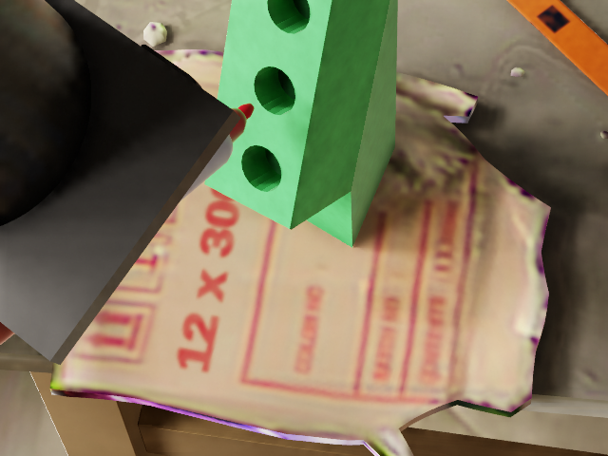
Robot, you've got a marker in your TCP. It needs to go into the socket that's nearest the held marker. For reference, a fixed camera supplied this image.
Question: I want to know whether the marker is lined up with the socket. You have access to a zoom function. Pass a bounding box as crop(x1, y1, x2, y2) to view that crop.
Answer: crop(220, 50, 320, 150)
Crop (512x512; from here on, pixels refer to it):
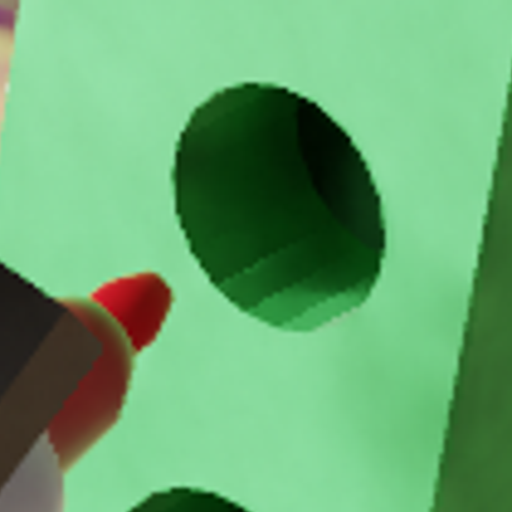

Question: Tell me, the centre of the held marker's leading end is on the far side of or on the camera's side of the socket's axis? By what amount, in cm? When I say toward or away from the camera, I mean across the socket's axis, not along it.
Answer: 0.2 cm to the far side

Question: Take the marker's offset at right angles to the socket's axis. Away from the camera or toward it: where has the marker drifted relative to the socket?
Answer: Away from it

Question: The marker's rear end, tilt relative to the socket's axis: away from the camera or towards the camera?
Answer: away

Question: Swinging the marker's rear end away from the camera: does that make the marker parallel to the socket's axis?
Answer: no

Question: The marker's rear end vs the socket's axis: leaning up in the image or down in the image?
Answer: down

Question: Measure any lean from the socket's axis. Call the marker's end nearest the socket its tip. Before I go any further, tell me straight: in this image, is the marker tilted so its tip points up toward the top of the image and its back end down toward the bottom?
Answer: Yes

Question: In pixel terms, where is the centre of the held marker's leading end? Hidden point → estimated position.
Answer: [162, 285]

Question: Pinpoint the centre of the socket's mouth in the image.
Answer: [278, 208]

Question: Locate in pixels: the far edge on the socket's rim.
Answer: [191, 254]

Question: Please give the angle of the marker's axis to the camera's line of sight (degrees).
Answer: 55

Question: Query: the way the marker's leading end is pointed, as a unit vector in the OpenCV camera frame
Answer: [0.62, -0.56, 0.55]

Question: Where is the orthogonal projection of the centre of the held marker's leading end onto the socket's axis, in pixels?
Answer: [176, 262]
